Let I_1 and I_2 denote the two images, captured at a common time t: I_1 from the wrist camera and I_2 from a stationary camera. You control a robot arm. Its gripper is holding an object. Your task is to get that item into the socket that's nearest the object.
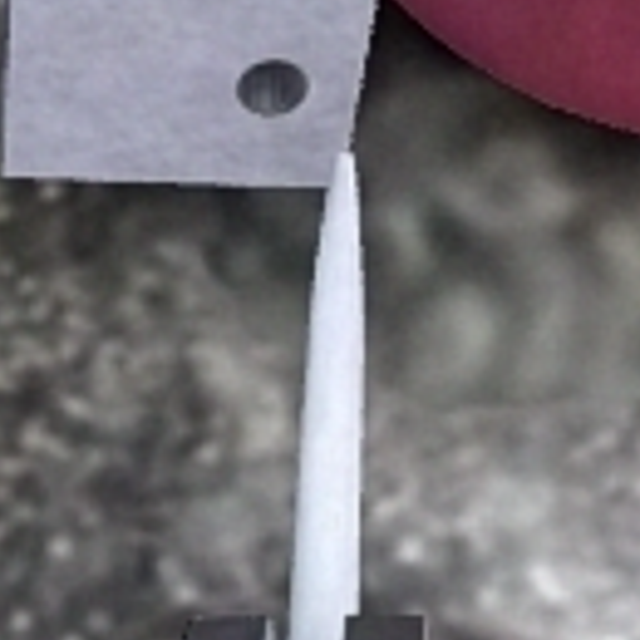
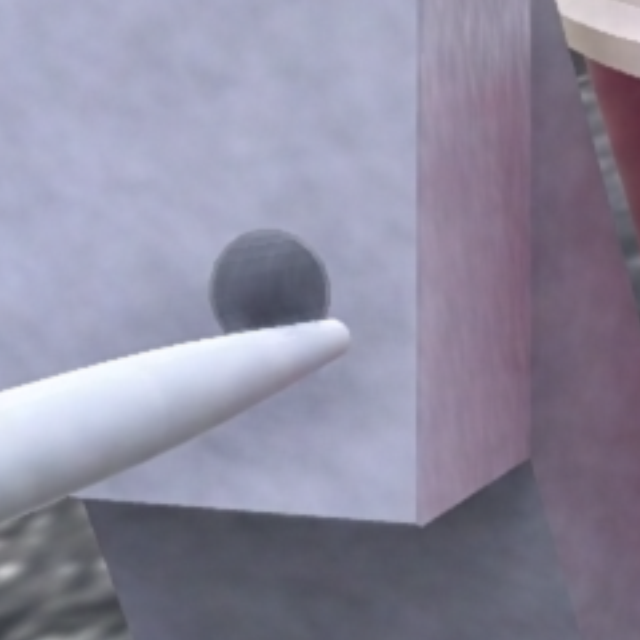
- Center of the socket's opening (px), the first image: (272, 88)
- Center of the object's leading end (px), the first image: (343, 160)
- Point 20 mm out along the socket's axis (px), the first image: (287, 204)
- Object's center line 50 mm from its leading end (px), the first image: (327, 524)
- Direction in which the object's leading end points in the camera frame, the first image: [0.03, -0.69, 0.72]
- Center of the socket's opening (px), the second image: (269, 291)
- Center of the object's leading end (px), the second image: (332, 338)
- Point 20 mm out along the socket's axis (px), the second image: (159, 315)
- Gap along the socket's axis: 10.0 mm
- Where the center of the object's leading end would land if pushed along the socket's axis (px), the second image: (377, 325)
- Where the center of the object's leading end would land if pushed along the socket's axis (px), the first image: (334, 104)
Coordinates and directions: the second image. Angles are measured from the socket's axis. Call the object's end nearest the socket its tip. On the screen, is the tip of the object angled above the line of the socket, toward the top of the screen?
Yes
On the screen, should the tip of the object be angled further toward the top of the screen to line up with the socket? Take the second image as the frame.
No
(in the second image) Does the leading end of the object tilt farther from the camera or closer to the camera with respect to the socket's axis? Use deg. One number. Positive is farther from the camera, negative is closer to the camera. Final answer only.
-8.4
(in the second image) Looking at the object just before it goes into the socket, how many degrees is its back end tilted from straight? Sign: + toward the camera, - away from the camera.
-8.4°
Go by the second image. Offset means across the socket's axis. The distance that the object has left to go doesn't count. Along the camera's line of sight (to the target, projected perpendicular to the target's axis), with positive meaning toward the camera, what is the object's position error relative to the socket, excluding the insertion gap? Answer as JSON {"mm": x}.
{"mm": 6.7}
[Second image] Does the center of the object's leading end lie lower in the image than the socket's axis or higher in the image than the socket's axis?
Lower
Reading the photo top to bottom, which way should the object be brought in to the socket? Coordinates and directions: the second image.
Toward the top
